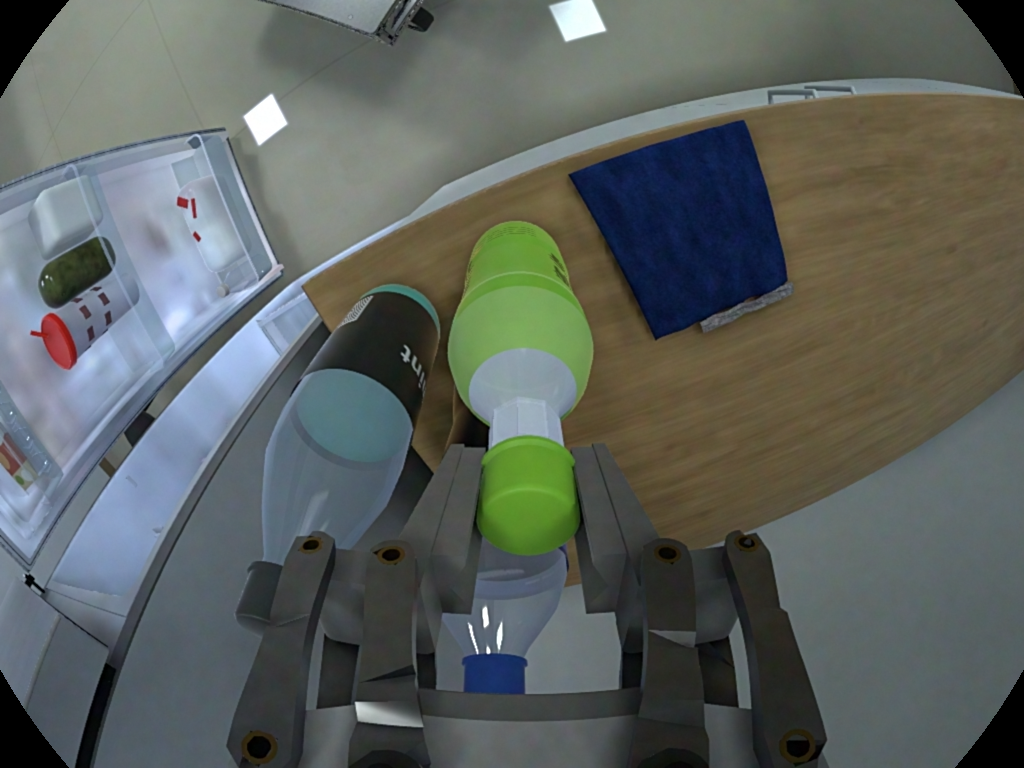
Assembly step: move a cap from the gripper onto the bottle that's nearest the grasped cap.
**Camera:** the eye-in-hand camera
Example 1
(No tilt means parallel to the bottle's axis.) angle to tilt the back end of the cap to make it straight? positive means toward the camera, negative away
-10°
